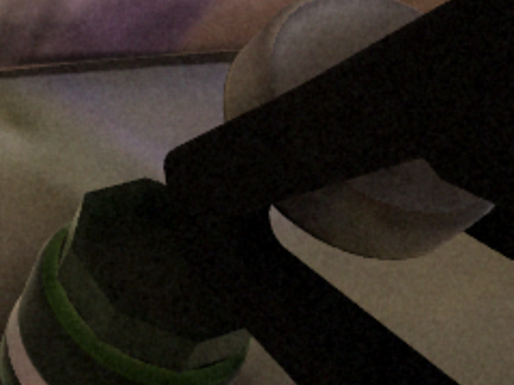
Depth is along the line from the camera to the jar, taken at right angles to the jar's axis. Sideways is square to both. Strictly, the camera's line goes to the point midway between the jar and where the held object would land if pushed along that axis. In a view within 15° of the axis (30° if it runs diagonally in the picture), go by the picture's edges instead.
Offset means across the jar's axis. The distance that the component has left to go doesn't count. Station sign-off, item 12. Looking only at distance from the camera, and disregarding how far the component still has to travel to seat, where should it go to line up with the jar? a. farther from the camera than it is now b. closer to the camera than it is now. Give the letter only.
b
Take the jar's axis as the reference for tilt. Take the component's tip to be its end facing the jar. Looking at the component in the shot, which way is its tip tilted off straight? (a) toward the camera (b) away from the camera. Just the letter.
b
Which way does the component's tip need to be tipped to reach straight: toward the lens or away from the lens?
Toward the lens, by 12°.
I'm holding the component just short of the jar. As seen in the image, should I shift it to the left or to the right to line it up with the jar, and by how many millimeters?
To the left, 10.4 mm
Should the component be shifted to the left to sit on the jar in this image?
Yes
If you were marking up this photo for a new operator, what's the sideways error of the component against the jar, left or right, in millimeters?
Right, 10.4 mm
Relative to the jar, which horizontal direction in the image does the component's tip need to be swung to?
Right
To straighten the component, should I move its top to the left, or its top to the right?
Top to the left
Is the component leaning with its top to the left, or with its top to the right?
Top to the right
